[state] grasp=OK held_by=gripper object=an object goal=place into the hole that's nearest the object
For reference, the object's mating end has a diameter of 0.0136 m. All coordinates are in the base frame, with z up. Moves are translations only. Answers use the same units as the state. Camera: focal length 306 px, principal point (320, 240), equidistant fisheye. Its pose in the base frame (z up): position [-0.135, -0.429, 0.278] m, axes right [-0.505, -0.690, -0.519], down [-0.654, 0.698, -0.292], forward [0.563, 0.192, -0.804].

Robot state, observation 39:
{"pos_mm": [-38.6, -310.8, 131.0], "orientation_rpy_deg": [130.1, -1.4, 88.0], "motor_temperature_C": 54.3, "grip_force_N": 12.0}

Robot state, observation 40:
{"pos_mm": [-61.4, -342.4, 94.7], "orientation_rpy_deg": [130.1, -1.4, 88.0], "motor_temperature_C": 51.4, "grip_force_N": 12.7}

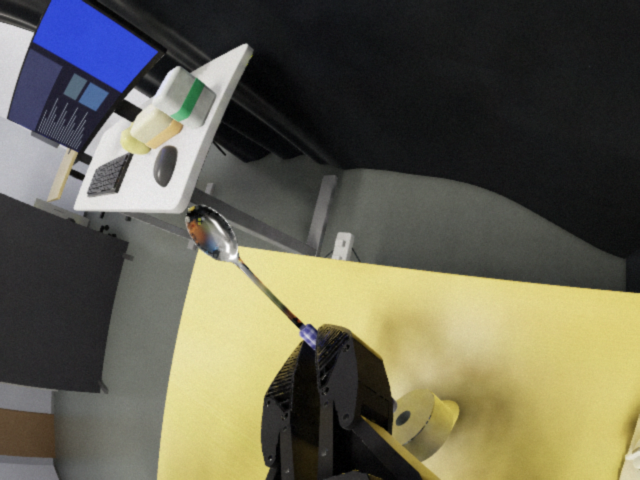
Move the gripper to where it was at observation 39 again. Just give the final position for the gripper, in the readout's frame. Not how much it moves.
[-38.6, -310.8, 131.0]
